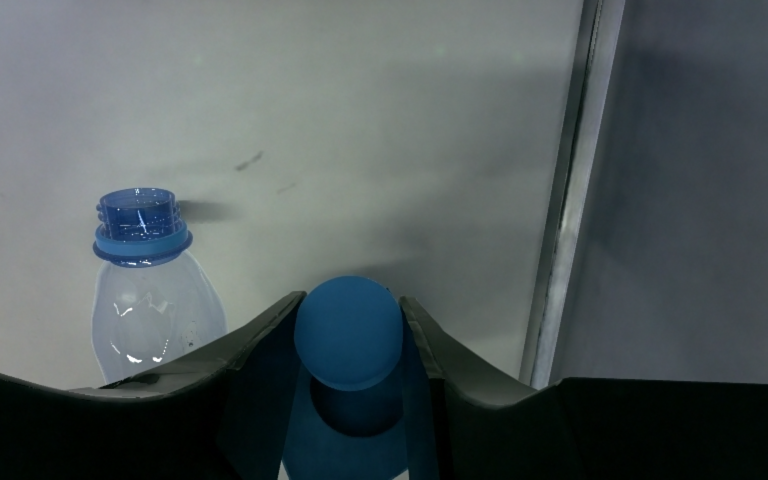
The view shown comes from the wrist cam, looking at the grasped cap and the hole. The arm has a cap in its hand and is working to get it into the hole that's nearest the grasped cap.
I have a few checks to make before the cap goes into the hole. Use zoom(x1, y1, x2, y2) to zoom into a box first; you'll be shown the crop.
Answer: zoom(230, 250, 460, 480)
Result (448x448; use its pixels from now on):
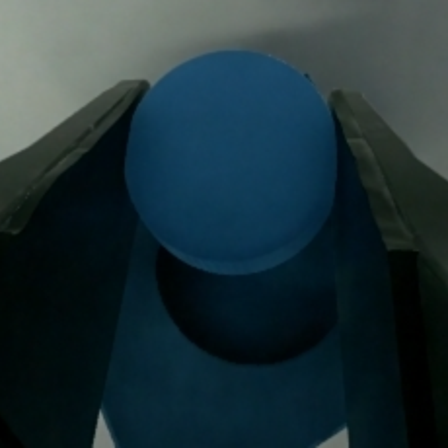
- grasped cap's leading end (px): [237, 168]
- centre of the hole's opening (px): [256, 256]
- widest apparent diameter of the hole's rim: 204 px
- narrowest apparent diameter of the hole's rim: 200 px
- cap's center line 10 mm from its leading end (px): [231, 152]
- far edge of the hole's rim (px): [275, 163]
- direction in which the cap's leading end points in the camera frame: [0.02, 0.44, 0.90]
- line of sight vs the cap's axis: 14.4 degrees
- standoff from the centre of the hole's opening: 26.6 mm
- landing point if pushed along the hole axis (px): [228, 220]
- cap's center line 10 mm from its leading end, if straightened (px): [241, 143]
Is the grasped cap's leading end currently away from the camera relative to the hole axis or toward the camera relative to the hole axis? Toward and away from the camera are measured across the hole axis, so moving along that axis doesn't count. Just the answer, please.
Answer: away
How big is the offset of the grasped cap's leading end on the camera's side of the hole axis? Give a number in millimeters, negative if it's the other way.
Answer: -5.4
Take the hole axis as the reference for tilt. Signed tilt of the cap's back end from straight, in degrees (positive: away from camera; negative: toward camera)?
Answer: -8.8°
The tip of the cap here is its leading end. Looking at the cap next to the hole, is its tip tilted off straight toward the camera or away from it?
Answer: Its tip is tilted off away from the camera.
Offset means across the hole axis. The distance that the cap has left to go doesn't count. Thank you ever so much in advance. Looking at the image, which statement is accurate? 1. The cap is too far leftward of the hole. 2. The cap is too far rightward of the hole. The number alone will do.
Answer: 1
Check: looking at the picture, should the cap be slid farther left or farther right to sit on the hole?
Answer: Farther right
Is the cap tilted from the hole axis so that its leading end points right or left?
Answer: right
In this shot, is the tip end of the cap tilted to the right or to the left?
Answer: It's tilted to the right.
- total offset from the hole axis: 8.3 mm
